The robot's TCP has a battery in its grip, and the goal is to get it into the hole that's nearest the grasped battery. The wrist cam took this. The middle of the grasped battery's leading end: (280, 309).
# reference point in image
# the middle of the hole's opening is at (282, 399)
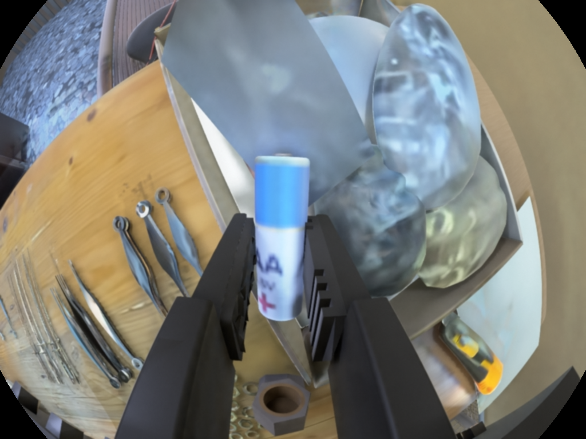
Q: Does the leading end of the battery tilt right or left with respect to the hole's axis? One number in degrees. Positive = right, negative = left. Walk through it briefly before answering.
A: Leading end at (280, 309)
50 mm back along its center line: (282, 157)
If it were straight, that would be at (281, 157)
The difference has a component of 1.2 px right
At about 3.6 px/mm, that's 1.2 / 3.6 = 0.3 mm
Its tail end leans asin(0.3 / 50) = 0° that way
=> 0
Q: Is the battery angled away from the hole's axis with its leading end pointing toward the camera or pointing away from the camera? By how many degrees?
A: away, 3°
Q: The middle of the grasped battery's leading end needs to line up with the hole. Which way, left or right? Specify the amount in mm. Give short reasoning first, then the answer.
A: Leading end at (280, 309), hole at (282, 399)
Gap along the axis ≈ 55.6 mm
Pushed straight in, it lands at (281, 395)
Its miss has a component of 0.7 px left
Scale that way ≈ 2.08 px/mm
Offset = 0.7 / 2.08 = 0.3 mm
=> right, 0.3 mm
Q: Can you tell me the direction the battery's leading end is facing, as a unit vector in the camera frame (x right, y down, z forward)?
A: [-0.03, 0.96, 0.28]
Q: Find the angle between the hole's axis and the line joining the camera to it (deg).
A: 31°
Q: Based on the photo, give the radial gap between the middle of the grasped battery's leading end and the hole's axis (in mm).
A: 2.3 mm
